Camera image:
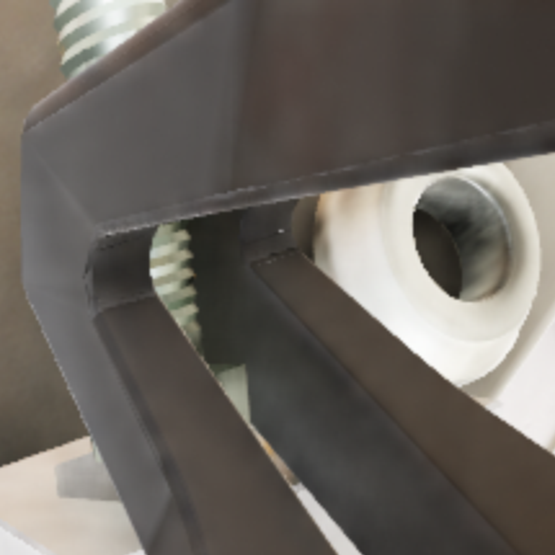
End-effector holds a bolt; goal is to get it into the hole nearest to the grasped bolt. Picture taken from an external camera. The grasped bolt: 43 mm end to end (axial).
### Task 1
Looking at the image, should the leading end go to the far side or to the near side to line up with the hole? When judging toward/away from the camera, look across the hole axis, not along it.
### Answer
far side
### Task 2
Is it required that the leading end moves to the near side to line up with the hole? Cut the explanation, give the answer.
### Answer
no
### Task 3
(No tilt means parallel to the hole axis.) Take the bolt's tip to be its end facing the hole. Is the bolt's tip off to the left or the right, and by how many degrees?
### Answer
The right, 5°
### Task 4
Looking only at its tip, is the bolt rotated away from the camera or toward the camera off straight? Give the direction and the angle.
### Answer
Toward the camera, 6°
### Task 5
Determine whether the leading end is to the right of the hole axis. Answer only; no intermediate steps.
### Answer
yes
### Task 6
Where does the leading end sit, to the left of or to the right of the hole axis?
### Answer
right
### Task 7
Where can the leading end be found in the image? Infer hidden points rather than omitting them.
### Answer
(166, 444)
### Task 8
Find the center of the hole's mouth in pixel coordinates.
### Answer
(128, 469)
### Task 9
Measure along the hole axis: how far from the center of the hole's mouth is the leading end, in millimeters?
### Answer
2.8 mm
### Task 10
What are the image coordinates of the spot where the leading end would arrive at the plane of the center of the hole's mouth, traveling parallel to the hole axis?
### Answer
(167, 472)
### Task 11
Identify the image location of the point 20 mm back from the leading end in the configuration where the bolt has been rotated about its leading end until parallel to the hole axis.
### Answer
(157, 208)
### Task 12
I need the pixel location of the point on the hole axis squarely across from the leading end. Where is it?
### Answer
(126, 443)
